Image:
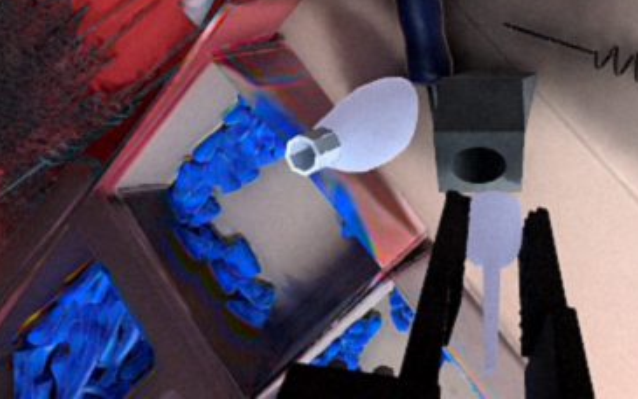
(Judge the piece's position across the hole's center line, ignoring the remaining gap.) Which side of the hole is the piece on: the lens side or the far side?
the lens side
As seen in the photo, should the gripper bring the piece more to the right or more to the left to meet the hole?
It should bring it more to the left.
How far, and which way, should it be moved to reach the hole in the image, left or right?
5.0 mm left
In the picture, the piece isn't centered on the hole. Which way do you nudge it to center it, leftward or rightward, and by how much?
Leftward, 5.0 mm
